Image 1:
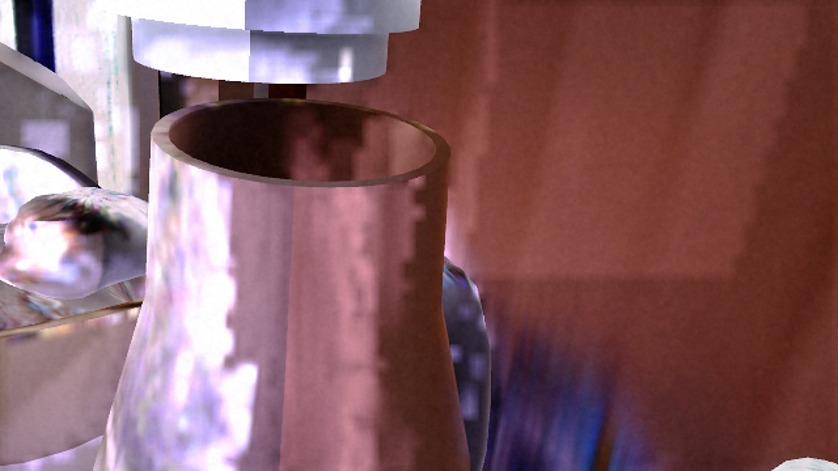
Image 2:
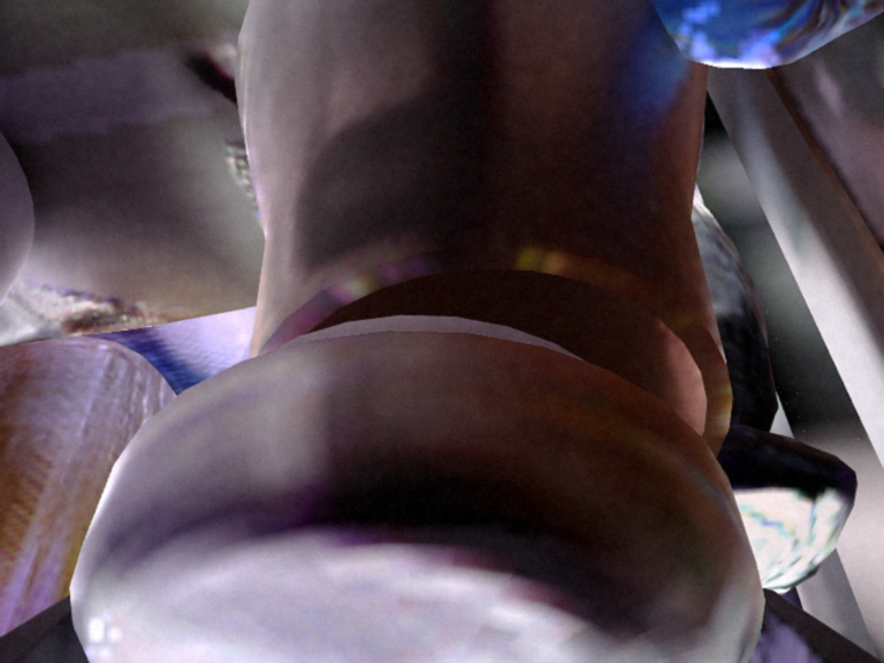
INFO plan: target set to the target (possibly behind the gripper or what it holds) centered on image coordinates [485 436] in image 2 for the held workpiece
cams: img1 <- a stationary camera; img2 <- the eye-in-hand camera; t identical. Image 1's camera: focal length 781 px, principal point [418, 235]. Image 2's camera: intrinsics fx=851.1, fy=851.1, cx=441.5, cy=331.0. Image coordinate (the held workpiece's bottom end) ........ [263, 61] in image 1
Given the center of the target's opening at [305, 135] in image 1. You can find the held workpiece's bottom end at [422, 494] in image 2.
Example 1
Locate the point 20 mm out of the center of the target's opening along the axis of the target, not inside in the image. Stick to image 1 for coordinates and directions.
[309, 62]
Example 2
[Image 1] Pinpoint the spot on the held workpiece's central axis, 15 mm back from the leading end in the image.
[264, 3]
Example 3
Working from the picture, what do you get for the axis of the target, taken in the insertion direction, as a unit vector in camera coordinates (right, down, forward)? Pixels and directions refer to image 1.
[-0.11, 0.91, 0.40]
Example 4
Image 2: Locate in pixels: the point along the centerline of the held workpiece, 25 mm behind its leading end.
[418, 657]
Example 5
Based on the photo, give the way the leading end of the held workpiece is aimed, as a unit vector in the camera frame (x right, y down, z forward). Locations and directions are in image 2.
[0.00, -0.64, 0.77]
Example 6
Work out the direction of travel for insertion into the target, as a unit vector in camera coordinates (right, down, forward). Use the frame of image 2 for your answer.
[0.00, -0.69, 0.73]
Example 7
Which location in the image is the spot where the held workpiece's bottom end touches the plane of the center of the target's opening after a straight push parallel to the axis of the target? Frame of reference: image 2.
[424, 400]
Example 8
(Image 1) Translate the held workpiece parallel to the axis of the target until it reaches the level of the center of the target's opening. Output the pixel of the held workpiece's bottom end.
[261, 126]
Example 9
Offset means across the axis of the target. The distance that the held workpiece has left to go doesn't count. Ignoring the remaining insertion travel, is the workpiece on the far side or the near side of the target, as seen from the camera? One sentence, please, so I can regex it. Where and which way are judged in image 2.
It is on the near side.
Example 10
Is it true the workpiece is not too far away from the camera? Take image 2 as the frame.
Yes
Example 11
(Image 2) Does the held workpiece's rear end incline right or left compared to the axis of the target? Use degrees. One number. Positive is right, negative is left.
0.1
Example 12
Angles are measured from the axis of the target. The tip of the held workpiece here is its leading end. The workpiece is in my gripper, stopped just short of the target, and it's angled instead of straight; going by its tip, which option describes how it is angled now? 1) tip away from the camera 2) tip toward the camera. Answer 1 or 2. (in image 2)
1
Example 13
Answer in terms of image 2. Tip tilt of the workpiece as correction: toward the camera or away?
As correction, the tip should be tilted 3.7° toward the camera.
